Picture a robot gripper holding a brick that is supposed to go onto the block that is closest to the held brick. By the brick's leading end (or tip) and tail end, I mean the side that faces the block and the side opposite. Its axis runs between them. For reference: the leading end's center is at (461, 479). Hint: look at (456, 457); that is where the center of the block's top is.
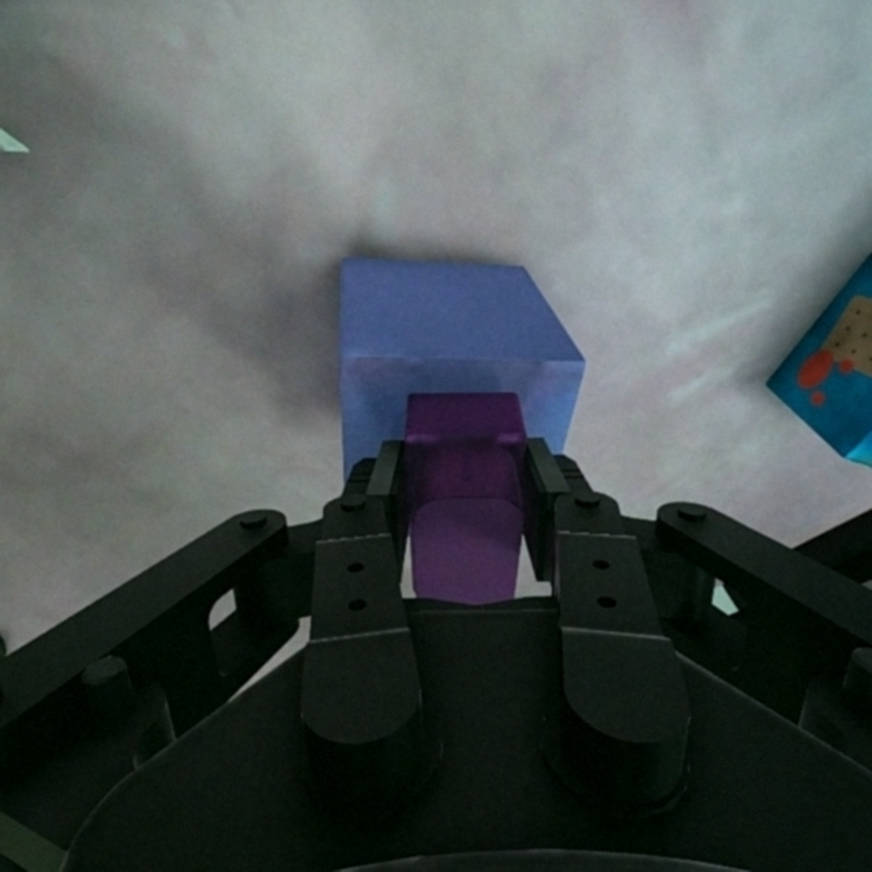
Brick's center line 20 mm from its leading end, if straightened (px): (472, 529)
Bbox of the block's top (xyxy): [338, 356, 590, 541]
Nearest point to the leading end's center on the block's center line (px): (459, 469)
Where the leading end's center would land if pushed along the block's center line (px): (458, 467)

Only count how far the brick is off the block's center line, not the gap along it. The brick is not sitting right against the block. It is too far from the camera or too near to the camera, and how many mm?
Too far from the camera, by 4.3 mm.
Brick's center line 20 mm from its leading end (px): (463, 529)

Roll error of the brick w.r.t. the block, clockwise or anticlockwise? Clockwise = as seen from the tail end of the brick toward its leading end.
Anticlockwise

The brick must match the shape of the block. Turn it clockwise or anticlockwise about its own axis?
Clockwise

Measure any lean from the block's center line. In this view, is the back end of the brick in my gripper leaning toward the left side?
Yes

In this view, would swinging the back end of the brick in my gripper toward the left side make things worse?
Yes
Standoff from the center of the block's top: 5.5 mm

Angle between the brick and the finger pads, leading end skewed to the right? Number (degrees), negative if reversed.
0
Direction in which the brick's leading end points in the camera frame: [0.00, -0.61, 0.79]
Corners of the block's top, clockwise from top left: (338, 356), (590, 356), (542, 532), (345, 541)

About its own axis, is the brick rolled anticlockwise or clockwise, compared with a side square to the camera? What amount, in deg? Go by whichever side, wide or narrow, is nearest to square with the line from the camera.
Clockwise, 3°
